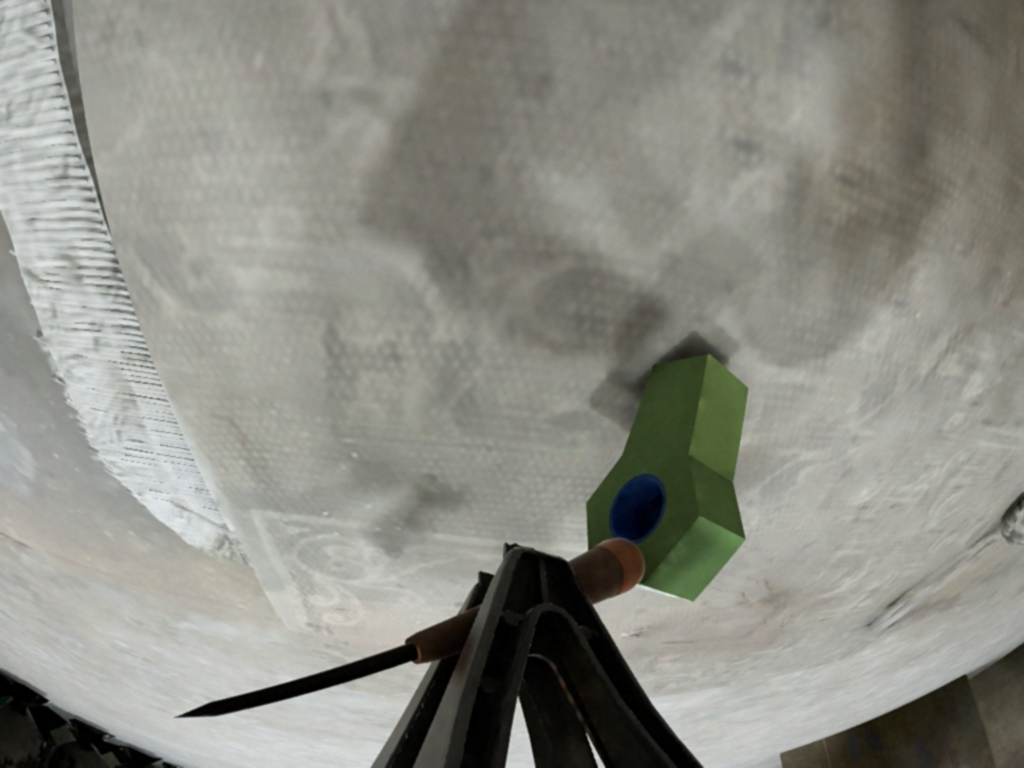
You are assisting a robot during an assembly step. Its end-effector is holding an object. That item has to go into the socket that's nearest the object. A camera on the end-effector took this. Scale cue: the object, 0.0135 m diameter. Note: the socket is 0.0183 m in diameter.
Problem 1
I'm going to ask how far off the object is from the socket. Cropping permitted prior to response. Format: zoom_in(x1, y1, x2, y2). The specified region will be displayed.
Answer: zoom_in(490, 400, 790, 700)
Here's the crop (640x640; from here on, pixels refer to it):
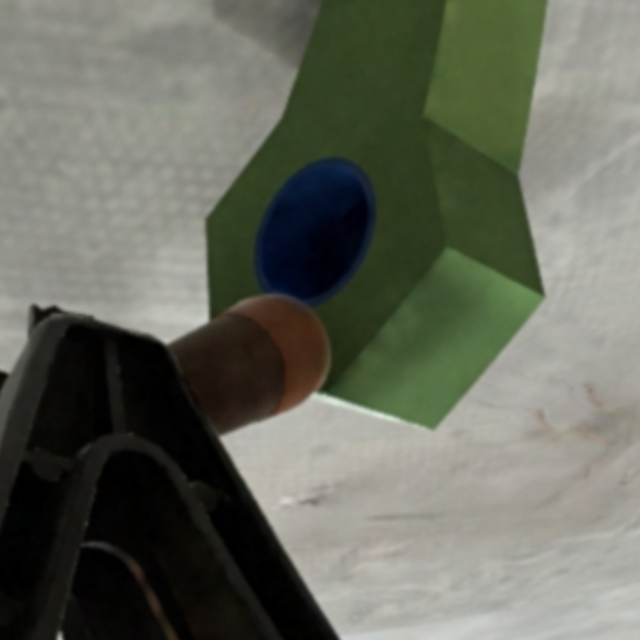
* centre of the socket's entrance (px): (312, 232)
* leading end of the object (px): (291, 343)
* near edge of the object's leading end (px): (335, 356)
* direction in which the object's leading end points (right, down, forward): [0.71, -0.01, 0.70]
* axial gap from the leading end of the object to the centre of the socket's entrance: 8 mm
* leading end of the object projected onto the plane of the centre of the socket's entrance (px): (335, 360)
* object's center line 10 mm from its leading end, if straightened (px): (231, 320)
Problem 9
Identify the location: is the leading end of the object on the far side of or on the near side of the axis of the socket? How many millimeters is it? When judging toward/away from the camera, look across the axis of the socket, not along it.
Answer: 13 mm to the near side
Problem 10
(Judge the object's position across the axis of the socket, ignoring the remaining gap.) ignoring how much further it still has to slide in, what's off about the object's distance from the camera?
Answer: it's too close
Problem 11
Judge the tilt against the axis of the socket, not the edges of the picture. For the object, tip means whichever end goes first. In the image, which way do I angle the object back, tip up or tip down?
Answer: Tip down
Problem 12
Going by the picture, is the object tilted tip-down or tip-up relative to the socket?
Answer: tip-up
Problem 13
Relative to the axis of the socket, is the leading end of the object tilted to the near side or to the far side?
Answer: far side
